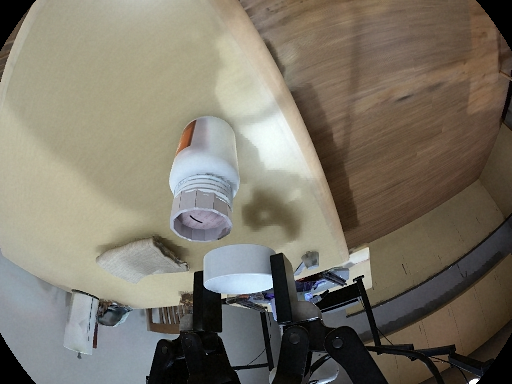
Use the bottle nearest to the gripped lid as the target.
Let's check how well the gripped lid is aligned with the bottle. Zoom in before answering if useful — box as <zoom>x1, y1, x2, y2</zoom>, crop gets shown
<zoom>170, 140, 390, 360</zoom>
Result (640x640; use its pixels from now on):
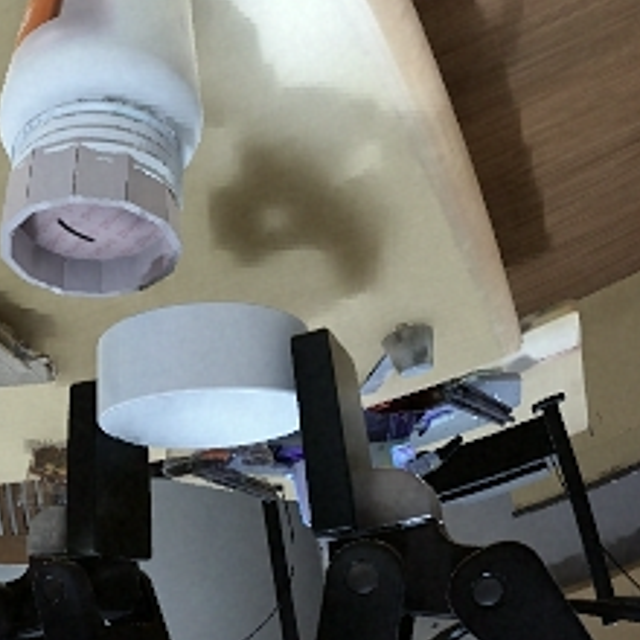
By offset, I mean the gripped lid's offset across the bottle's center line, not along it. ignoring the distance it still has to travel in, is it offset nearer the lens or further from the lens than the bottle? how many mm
further from the lens, 11.3 mm
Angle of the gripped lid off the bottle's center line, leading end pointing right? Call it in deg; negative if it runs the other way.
1
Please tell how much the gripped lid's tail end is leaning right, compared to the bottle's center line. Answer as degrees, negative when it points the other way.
-1
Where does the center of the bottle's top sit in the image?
[89, 254]
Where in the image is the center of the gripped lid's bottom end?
[204, 348]
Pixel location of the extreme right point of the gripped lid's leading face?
[307, 343]
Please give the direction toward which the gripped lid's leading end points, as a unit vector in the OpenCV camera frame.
[-0.10, -0.74, 0.66]
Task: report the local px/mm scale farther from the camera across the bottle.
2.7
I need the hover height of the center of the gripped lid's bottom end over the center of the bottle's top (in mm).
16.9
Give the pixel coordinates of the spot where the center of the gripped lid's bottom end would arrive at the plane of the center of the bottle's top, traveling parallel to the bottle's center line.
[197, 279]
